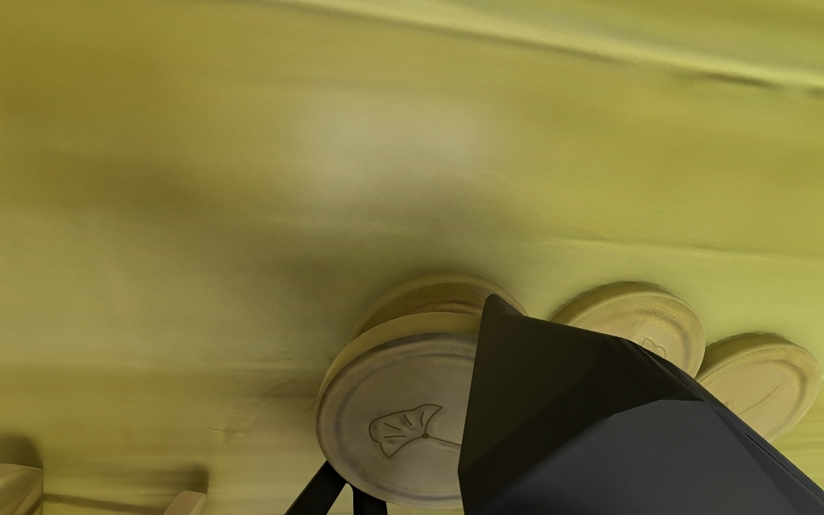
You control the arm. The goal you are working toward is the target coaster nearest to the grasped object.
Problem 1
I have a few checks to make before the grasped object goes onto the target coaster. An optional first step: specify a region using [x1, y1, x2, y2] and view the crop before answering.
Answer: [170, 155, 530, 515]
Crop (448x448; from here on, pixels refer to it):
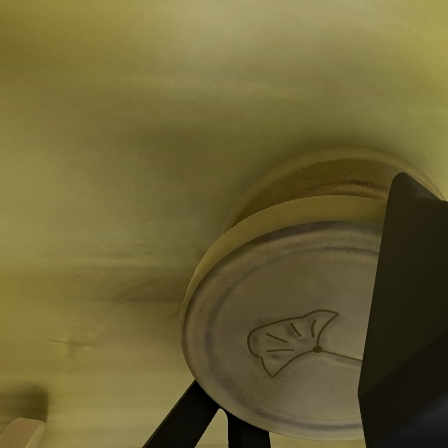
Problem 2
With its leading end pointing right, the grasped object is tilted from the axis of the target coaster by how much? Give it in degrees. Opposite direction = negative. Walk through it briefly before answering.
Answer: Leading end at [331, 316]
10 mm back along its center line: [334, 349]
If it were straight, that would be at [338, 349]
The difference has a component of 4.0 px left
At about 3.97 px/mm, that's 4.0 / 3.97 = 1.0 mm
Its back end leans asin(1.0 / 10) = 6° that way, so its leading end points right
Final answer: 6
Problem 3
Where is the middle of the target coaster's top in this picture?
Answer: [341, 264]
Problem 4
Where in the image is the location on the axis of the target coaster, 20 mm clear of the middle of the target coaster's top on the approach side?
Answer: [355, 314]
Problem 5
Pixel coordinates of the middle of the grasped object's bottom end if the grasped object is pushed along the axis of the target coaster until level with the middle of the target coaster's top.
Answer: [321, 266]
